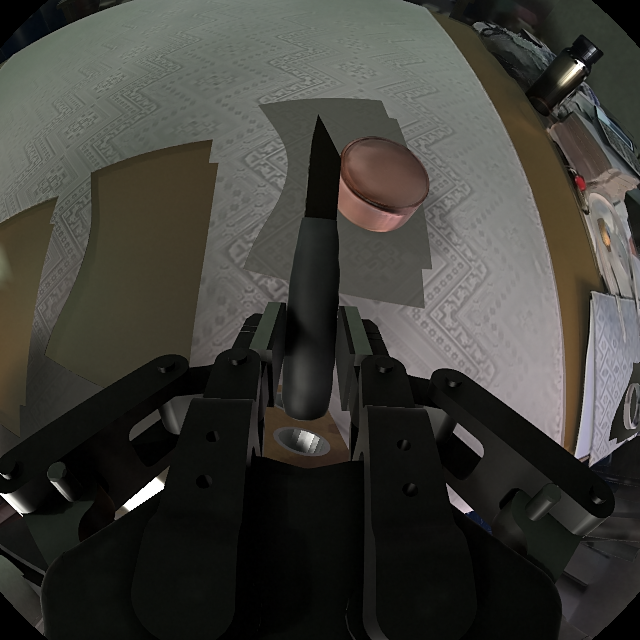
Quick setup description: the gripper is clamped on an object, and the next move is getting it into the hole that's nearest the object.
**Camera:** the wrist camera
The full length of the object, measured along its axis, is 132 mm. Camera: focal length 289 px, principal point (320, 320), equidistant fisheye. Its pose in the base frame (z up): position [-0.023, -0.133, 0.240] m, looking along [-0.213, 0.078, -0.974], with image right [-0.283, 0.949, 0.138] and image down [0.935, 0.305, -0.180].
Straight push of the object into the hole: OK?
Not yet. Tilt the object's back end 13° right and 2° away from the camera, pivoting on its leading end. Move the object 2.9 mm right and 1.7 mm towards the camera. Then slide it straight in.
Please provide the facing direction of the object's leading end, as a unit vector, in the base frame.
[0.89, 0.22, -0.39]
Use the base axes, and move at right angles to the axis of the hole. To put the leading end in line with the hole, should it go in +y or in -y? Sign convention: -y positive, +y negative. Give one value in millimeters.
-2.6
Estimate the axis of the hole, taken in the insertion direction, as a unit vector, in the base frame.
[0.92, 0.00, -0.39]
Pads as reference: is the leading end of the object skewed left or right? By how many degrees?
Left, 2°
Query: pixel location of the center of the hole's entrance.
(302, 440)
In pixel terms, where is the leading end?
(304, 417)
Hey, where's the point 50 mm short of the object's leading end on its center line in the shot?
(314, 309)
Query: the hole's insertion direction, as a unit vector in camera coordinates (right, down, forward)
[-0.31, 0.93, 0.18]
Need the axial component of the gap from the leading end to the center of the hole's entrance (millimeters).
11.6 mm
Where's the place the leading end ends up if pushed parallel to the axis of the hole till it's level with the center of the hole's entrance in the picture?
(297, 436)
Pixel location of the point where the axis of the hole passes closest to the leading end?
(309, 421)
